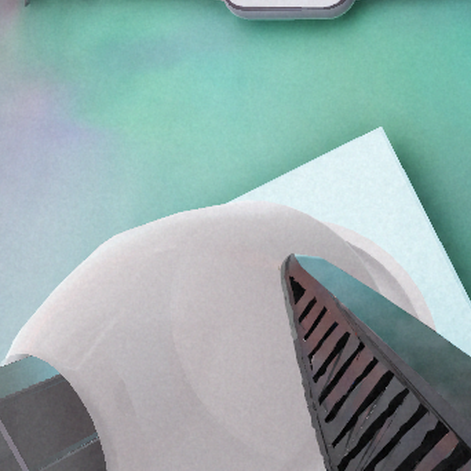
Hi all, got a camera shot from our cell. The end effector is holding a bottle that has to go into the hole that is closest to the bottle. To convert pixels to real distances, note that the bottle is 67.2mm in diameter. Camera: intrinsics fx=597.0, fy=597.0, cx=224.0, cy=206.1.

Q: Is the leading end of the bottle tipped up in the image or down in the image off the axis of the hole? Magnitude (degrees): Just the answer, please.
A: 10° up
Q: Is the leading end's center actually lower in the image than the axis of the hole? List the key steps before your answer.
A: Leading end at [270, 331], hole at [295, 355]
Gap along the axis ≈ 16.2 mm
Pushed straight in, it lands at [283, 324]
Its miss has a component of 30.5 px up in the image
Scale that way ≈ 3.68 px/mm
Offset = 30.5 / 3.68 = 8.3 mm
=> No
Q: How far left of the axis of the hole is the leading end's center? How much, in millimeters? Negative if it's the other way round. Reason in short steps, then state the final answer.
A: Leading end at [270, 331], hole at [295, 355]
Gap along the axis ≈ 16.2 mm
Pushed straight in, it lands at [283, 324]
Its miss has a component of 11.5 px left
Scale that way ≈ 3.58 px/mm
Offset = 11.5 / 3.58 = 3.2 mm
=> 3.2
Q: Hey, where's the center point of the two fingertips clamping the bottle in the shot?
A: [177, 294]
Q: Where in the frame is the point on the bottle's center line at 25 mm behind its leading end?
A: [208, 364]
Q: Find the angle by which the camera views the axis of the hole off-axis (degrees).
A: 14
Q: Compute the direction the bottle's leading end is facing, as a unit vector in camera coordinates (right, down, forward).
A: [0.60, -0.12, 0.79]
